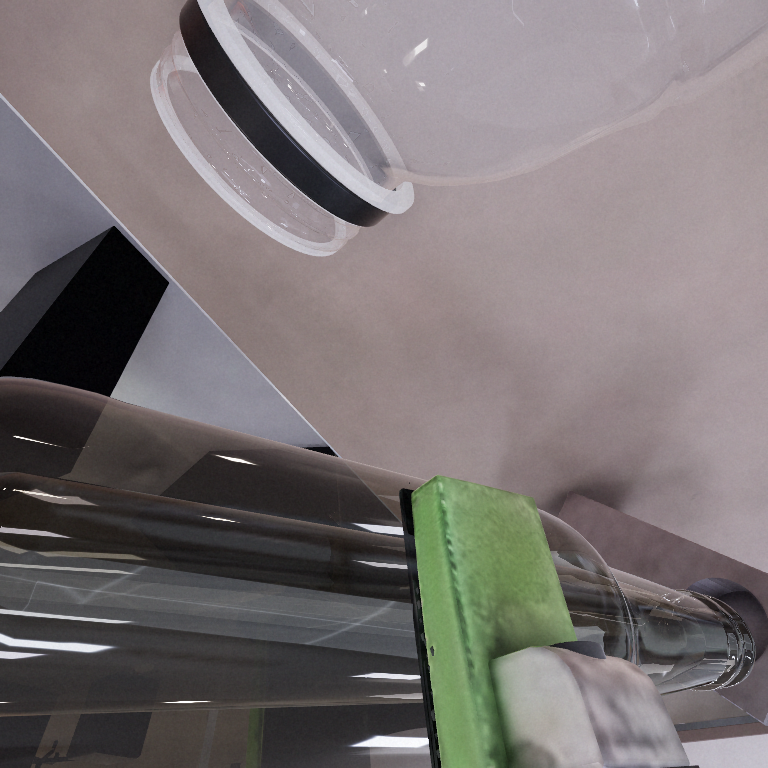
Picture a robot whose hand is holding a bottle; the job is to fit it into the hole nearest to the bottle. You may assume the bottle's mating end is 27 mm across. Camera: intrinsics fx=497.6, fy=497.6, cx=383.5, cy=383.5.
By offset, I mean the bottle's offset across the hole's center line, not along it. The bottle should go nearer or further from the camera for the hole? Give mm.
Further, 3.4 mm.

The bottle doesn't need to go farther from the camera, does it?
Yes, it does.

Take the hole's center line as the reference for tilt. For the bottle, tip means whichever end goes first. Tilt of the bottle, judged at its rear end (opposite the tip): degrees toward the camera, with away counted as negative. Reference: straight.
3°

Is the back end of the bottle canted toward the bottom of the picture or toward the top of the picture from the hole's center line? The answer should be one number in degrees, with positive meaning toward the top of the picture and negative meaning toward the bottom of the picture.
-8

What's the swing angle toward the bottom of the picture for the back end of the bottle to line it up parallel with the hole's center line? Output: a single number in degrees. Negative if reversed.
-8
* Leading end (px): x=710, y=639
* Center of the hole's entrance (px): x=719, y=621
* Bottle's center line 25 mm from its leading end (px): x=667, y=636
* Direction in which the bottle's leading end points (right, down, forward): [0.81, 0.30, 0.50]
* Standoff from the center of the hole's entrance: 10.3 mm
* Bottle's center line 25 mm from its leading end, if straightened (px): x=666, y=622
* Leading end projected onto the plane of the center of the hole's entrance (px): x=726, y=646
